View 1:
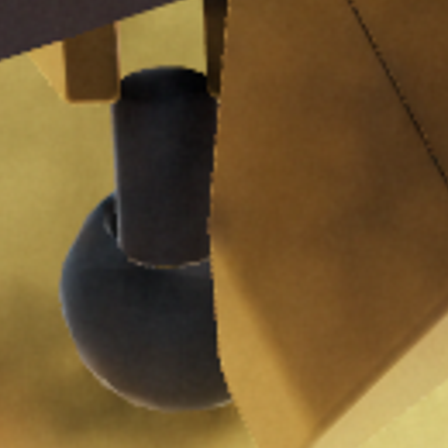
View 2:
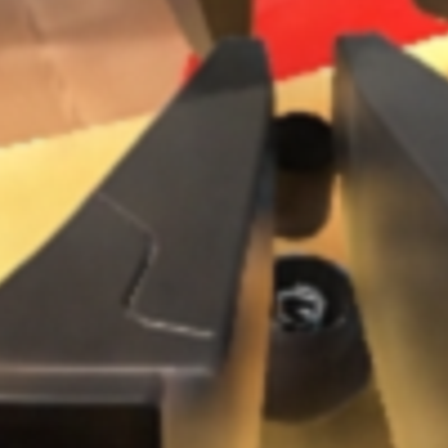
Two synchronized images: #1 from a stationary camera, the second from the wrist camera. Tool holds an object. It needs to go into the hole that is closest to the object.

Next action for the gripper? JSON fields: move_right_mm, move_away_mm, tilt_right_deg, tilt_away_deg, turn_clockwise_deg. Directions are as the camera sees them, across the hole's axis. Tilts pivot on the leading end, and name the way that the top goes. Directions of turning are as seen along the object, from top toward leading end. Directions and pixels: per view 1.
{"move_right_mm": 0.1, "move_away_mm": 9.0, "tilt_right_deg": -6, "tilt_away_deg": -11, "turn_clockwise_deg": 0}
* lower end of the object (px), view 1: (172, 249)
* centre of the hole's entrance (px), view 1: (167, 210)
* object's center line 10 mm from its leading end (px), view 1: (165, 119)
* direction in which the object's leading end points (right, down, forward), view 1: [0.05, 0.91, 0.42]
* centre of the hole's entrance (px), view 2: (302, 294)
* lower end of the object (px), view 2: (293, 211)
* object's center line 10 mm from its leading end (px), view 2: (298, 156)
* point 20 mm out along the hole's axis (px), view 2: (331, 147)
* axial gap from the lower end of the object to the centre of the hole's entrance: 2 mm
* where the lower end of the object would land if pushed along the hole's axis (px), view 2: (290, 227)
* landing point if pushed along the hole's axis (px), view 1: (177, 277)
